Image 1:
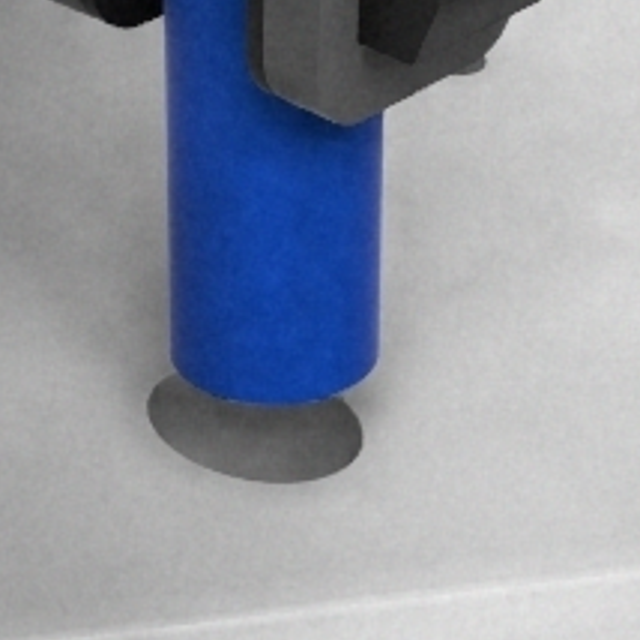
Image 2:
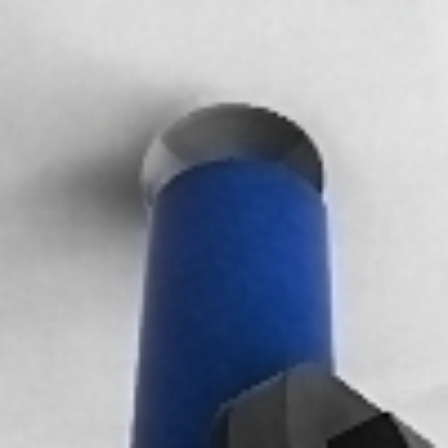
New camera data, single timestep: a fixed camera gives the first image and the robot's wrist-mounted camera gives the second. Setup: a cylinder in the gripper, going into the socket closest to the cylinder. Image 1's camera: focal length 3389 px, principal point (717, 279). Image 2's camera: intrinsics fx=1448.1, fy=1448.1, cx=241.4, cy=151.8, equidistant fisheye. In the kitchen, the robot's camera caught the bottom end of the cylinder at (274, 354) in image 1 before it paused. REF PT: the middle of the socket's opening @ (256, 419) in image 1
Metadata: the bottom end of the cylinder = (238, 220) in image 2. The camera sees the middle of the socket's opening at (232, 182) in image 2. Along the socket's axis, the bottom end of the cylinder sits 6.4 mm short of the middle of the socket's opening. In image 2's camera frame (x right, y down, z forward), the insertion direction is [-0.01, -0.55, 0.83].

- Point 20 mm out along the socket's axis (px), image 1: (302, 198)
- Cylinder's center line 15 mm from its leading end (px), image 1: (275, 183)
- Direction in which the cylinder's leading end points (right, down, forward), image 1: [-0.07, 0.87, 0.50]
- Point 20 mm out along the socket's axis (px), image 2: (234, 321)
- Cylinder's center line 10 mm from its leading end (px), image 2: (236, 305)
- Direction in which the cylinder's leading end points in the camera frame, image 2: [0.01, -0.68, 0.73]
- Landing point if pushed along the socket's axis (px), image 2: (237, 179)
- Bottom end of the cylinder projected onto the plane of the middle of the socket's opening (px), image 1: (260, 423)
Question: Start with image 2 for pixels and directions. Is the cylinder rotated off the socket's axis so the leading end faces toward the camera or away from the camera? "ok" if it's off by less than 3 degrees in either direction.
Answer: Toward
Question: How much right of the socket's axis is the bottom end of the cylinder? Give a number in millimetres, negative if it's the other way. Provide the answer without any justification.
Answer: 0.5
